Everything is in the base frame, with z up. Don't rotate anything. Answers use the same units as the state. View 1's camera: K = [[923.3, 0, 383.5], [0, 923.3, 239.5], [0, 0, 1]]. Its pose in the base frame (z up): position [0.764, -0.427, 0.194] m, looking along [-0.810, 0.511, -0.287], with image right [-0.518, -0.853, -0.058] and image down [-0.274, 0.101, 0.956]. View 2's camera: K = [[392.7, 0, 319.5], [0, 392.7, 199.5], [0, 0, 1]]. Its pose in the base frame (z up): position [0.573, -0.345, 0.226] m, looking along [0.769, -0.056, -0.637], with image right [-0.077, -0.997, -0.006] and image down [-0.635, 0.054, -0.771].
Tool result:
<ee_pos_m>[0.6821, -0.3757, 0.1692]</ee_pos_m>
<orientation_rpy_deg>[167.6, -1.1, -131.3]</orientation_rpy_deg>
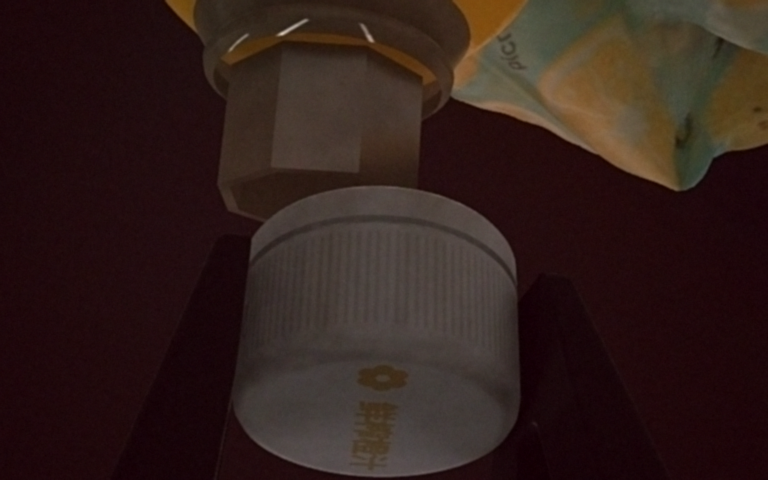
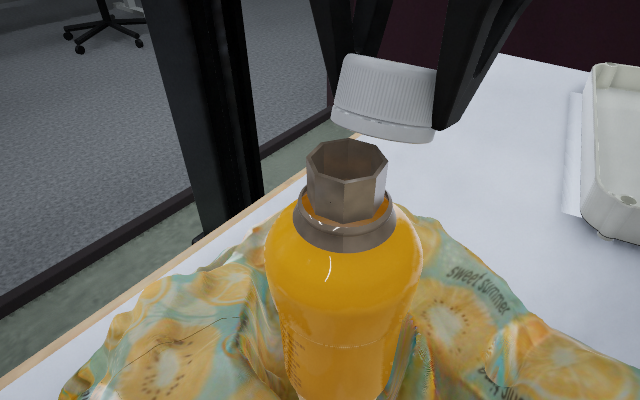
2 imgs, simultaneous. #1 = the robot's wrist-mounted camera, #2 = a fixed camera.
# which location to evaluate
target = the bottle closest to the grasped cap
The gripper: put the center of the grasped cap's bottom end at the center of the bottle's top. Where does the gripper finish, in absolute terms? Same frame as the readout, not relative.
[0.6816, -0.3657, 0.1594]
